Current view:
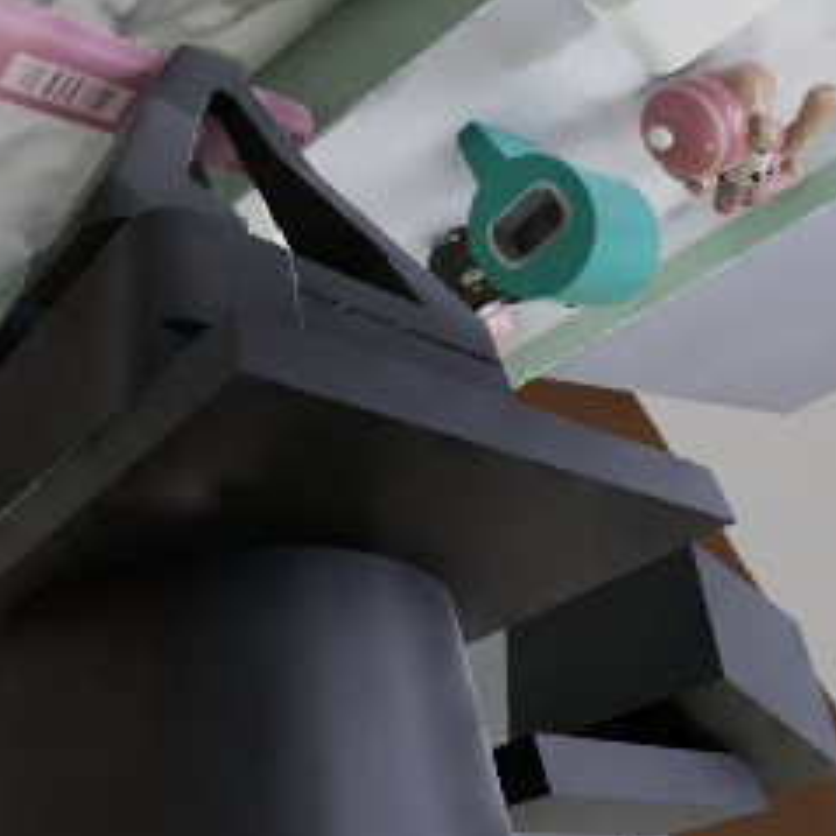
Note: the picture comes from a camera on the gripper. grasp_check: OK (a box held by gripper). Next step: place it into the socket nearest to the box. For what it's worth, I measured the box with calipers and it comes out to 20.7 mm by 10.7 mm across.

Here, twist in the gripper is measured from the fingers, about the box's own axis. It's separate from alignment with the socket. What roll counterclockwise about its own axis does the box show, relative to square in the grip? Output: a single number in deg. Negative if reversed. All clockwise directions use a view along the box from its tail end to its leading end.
0
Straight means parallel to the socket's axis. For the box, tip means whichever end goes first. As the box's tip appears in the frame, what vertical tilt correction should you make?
Tip tilted up
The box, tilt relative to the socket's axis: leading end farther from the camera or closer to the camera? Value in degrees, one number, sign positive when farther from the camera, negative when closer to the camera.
-5
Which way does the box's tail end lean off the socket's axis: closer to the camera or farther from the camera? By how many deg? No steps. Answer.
farther, 5 degrees
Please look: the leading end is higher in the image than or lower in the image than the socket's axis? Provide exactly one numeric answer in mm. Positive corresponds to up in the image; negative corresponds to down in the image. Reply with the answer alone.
6.0
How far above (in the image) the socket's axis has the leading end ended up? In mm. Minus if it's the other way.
6.0
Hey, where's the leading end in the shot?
[289, 146]
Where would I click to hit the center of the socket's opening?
[527, 224]
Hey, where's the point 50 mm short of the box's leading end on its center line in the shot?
[94, 79]
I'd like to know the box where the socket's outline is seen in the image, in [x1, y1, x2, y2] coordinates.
[492, 187, 564, 261]
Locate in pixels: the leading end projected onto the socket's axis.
[291, 174]
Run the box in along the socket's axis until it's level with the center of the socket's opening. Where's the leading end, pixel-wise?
[522, 201]
